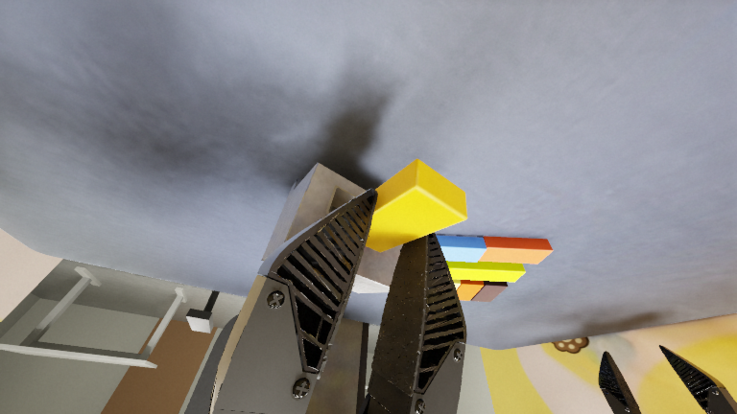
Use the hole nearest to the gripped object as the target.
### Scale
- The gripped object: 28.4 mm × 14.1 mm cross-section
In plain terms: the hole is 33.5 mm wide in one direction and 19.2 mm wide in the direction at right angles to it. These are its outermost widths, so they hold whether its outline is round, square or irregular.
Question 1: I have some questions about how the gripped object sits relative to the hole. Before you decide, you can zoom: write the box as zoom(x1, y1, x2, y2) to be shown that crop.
zoom(270, 130, 460, 320)
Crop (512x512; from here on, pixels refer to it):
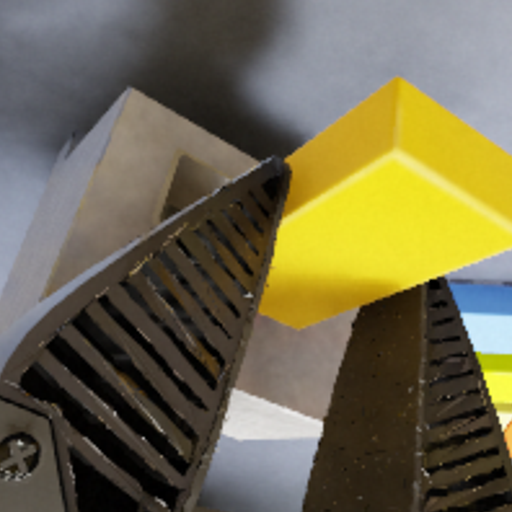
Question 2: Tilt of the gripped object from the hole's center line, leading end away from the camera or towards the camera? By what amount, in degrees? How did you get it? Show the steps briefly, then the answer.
Leading end at (249, 277)
50 mm back along its center line: (429, 179)
If it were straight, that would be at (434, 202)
The difference has a component of 5.9 px away from the camera
At about 4.02 px/mm, that's 5.9 / 4.02 = 1.5 mm
Its tail end leans asin(1.5 / 50) = 2° that way, so its leading end points towards the camera
=> 2° towards
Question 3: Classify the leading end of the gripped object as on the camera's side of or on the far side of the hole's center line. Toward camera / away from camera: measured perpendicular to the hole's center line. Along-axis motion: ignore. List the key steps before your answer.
Leading end at (249, 277), hole at (230, 217)
Gap along the axis ≈ 13.2 mm
Pushed straight in, it lands at (218, 290)
Its miss has a component of 42.3 px towards the camera
Scale that way ≈ 3.52 px/mm
Offset = 42.3 / 3.52 = 12.0 mm
=> camera's side
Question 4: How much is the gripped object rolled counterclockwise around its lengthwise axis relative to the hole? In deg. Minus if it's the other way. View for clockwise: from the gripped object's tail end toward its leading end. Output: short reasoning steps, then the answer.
Across its leading end, its midline runs from (191, 250) to (303, 301)
Matched to the hole, that would run from (191, 250) to (303, 301)
So it's rolled about 0°
=> 0
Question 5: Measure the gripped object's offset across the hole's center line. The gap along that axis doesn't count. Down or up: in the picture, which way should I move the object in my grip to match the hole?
up
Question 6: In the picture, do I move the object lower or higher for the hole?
Move it higher in the picture.
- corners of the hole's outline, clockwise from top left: (181, 152), (291, 213), (277, 280), (157, 222)
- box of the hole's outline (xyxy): [157, 152, 291, 280]
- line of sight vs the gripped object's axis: 38°
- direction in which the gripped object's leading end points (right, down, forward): [-0.56, 0.38, 0.74]
